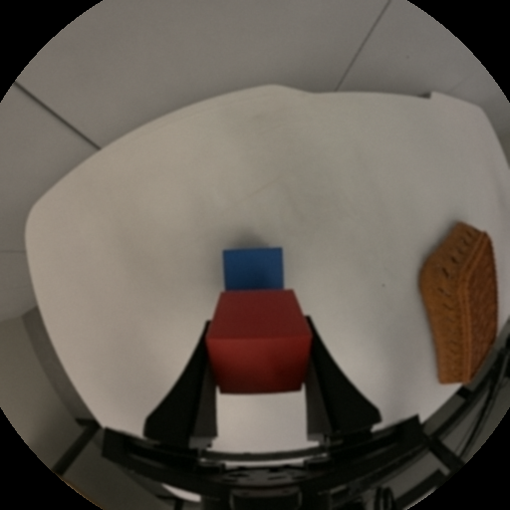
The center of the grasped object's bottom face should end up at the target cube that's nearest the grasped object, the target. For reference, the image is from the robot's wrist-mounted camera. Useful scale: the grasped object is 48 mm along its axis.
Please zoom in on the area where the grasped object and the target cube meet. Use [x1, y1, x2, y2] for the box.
[150, 210, 330, 390]
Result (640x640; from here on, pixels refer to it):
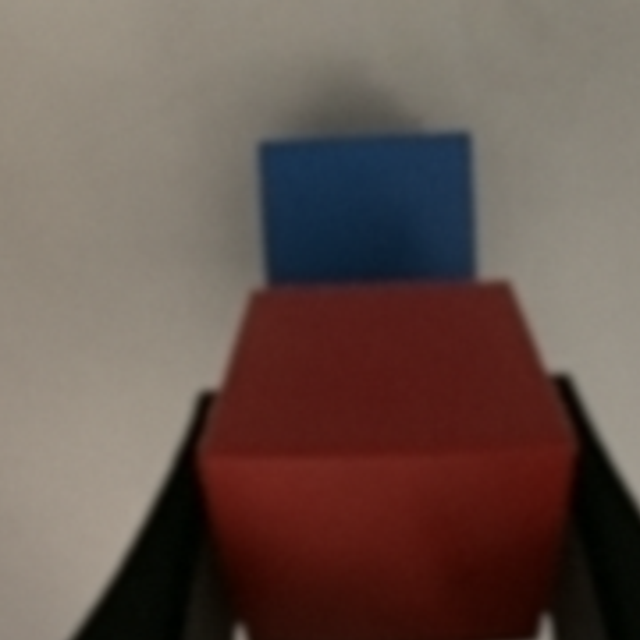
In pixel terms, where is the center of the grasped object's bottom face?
[384, 386]
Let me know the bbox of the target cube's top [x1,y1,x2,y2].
[255, 129, 481, 353]
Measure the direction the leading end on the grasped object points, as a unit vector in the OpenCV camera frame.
[-0.01, -0.29, 0.96]
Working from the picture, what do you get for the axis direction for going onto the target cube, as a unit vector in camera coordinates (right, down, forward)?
[-0.06, 0.00, 1.00]
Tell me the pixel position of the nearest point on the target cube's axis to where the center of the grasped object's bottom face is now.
[377, 257]
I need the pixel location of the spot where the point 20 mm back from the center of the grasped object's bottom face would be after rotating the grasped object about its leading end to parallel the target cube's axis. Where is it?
[392, 421]
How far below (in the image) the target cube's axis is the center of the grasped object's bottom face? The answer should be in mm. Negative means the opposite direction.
25.7
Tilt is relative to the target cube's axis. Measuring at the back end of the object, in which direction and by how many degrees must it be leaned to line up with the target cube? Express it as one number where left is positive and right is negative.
-3°
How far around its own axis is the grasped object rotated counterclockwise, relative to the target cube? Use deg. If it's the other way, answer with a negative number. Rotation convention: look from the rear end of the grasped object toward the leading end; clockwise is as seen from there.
0
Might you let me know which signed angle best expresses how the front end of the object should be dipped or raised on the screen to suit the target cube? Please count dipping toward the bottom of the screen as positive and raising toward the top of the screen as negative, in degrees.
+17°
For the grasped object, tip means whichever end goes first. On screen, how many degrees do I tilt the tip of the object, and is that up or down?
17°, down
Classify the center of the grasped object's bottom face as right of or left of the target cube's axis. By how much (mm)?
right, 1.3 mm
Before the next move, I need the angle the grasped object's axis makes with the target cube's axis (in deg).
17 degrees
